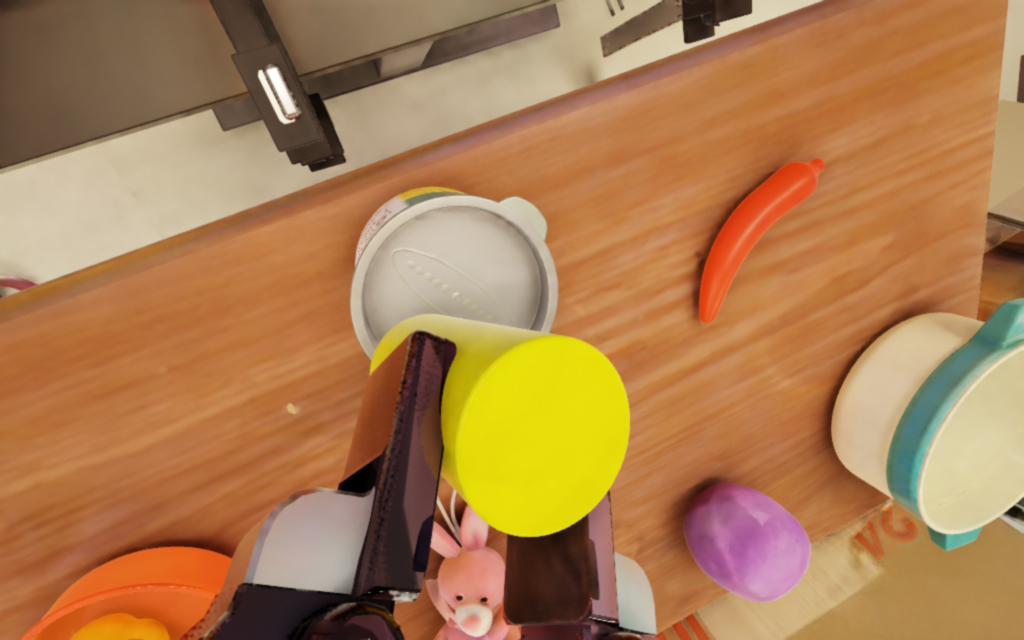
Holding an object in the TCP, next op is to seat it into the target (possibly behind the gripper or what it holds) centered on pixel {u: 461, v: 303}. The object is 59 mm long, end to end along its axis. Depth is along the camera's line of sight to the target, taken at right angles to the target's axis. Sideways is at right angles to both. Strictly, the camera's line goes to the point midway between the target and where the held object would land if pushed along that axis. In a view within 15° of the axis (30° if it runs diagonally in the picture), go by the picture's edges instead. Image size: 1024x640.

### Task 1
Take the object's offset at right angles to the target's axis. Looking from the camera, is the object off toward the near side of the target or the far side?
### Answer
Far side
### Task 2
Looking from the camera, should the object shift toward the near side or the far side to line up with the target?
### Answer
Near side
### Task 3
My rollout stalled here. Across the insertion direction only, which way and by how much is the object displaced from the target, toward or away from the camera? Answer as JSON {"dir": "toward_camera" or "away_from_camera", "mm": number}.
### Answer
{"dir": "away_from_camera", "mm": 3.1}
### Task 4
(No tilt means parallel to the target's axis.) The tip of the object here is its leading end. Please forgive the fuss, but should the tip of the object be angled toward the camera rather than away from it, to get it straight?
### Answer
Yes
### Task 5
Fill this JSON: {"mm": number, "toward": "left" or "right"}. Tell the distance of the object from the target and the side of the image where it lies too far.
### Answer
{"mm": 16.5, "toward": "left"}
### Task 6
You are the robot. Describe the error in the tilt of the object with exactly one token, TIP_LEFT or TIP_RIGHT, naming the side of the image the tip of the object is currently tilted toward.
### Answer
TIP_LEFT
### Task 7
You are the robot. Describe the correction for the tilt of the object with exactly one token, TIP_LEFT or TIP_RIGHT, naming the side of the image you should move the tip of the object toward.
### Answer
TIP_RIGHT
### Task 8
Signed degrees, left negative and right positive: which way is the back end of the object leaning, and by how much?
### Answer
+15°
